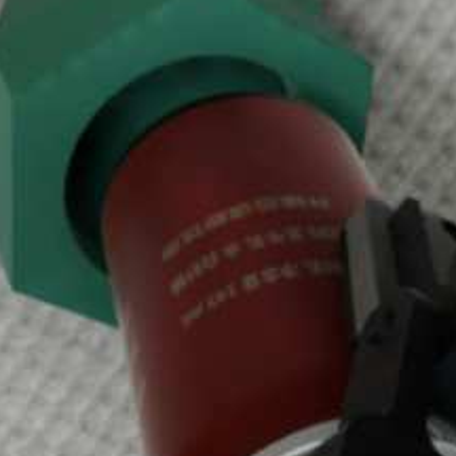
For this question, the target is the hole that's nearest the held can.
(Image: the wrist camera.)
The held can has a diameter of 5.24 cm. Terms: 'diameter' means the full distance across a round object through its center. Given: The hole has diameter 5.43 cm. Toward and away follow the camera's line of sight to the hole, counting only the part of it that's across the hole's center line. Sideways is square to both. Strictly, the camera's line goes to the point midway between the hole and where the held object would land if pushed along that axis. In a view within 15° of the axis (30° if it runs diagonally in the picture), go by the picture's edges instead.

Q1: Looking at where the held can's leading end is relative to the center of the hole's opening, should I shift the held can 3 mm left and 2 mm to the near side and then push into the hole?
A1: Not yet. Tilt the held can's rear end 9° right, pivoting on its leading end. Then make that move, and slide it straight in.
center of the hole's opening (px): [195, 179]
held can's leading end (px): [233, 207]
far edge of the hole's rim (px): [255, 265]
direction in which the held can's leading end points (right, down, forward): [-0.17, -0.52, 0.84]
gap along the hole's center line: 12 mm
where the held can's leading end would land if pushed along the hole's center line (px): [213, 177]
